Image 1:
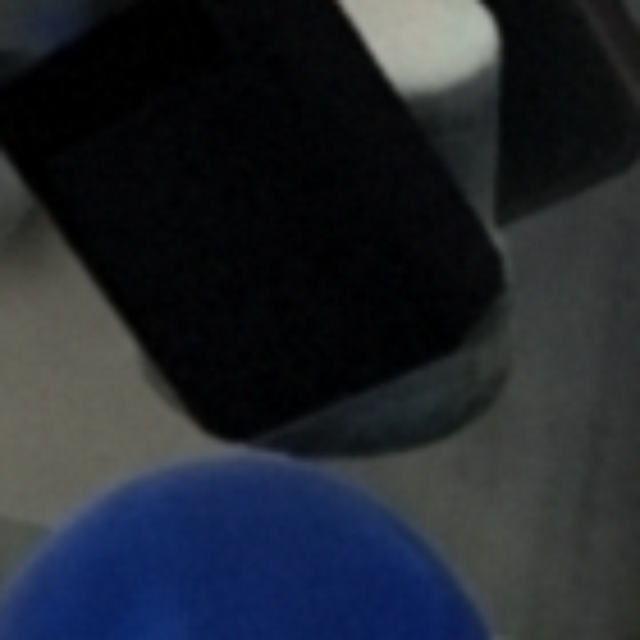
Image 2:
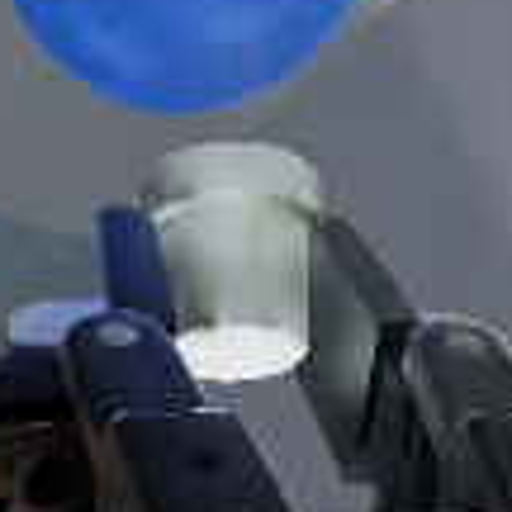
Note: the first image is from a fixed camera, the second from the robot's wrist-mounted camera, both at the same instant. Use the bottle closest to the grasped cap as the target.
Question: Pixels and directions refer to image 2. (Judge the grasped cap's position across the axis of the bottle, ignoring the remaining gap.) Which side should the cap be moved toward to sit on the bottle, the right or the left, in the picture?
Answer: left
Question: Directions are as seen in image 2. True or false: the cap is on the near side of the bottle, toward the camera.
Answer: False
